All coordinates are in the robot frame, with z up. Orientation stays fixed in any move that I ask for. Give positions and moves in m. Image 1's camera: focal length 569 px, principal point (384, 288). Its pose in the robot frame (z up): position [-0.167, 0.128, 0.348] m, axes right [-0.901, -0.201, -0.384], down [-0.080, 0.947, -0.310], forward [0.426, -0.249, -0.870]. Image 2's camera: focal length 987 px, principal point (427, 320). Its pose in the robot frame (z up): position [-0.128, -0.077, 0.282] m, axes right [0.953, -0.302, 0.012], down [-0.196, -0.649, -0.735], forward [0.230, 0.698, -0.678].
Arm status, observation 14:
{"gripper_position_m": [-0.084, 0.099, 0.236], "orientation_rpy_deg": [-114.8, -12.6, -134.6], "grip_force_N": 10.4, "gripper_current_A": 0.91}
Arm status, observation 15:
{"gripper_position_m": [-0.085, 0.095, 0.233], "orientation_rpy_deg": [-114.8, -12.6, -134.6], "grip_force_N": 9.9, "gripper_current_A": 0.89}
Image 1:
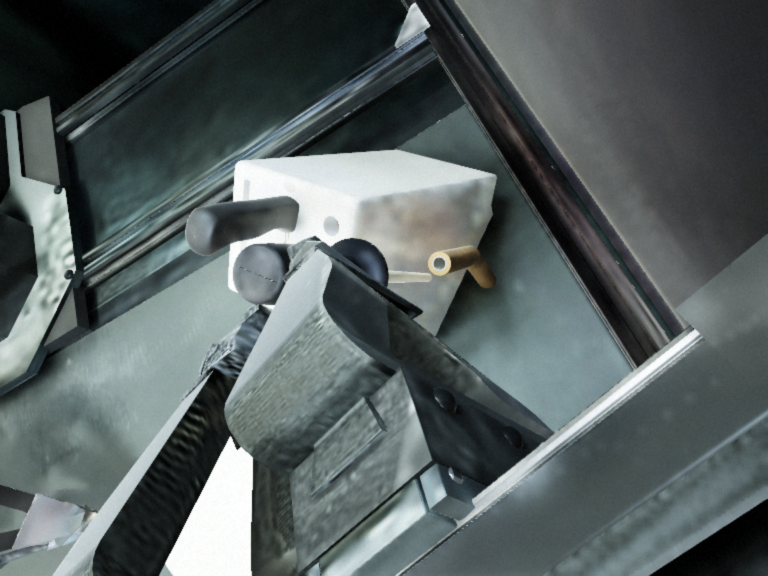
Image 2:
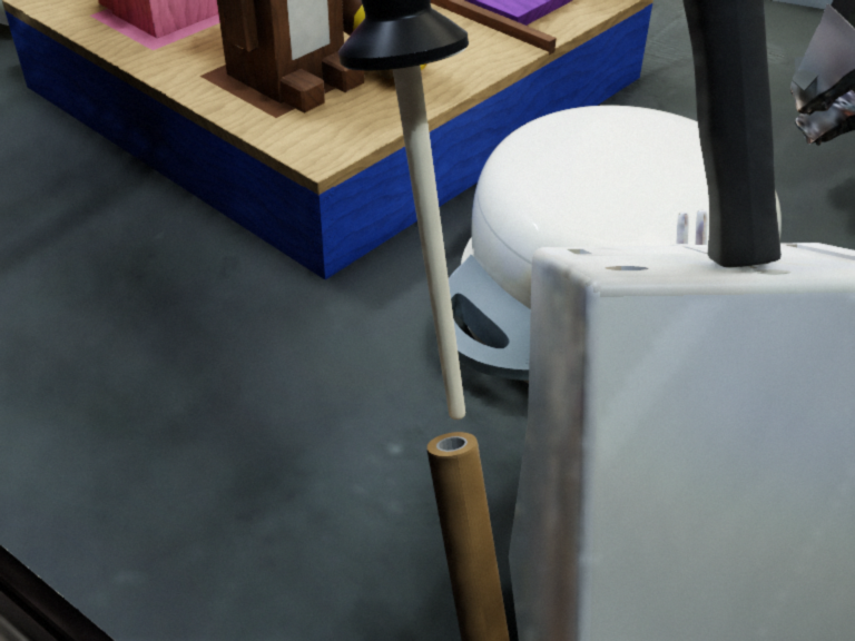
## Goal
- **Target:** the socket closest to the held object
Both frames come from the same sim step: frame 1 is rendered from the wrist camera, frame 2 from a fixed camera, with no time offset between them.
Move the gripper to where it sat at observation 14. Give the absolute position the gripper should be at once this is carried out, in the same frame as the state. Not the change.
[-0.084, 0.099, 0.236]

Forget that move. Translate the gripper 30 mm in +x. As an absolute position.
[-0.055, 0.095, 0.233]

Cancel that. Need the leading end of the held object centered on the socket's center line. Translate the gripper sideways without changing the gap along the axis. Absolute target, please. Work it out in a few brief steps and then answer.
Now at [-0.085, 0.095, 0.233]
Move by [-0.004, -0.006, 0.002]
x: -0.085 - 0.004 = -0.089
y: 0.095 - 0.006 = 0.089
z: 0.233 + 0.002 = 0.235
So: [-0.089, 0.089, 0.235]
